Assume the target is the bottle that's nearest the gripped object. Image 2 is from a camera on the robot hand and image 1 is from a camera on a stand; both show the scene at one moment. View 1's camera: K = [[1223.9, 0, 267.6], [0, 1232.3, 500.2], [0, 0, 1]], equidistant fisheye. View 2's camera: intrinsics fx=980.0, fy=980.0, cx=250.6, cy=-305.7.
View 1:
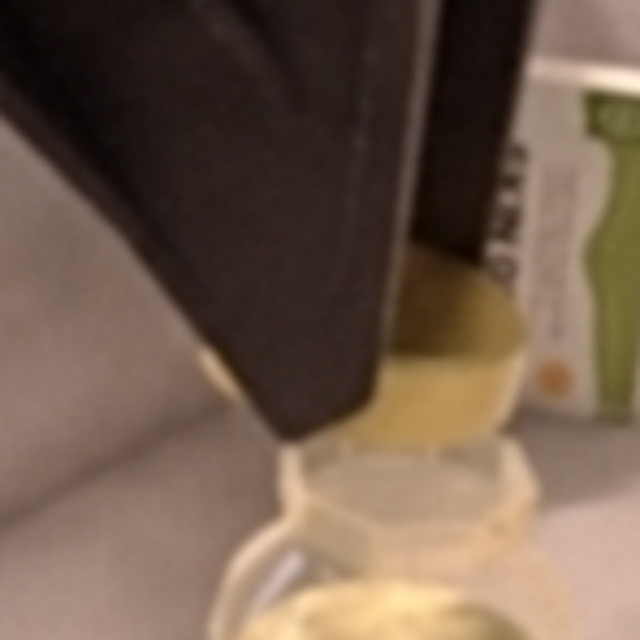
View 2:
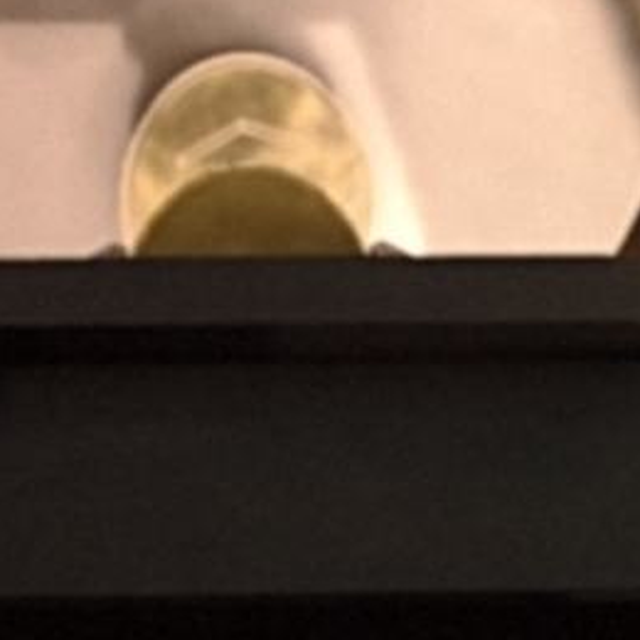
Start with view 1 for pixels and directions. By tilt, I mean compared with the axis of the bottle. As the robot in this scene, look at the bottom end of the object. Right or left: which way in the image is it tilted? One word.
left

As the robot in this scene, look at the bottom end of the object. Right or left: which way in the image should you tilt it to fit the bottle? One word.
right

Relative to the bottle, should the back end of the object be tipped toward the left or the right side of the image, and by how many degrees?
Toward the left side, 8 degrees

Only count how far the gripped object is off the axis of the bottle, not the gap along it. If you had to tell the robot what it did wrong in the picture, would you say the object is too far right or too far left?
I'd say it's too far left.

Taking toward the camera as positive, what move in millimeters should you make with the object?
3.3 mm

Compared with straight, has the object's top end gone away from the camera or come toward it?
Toward
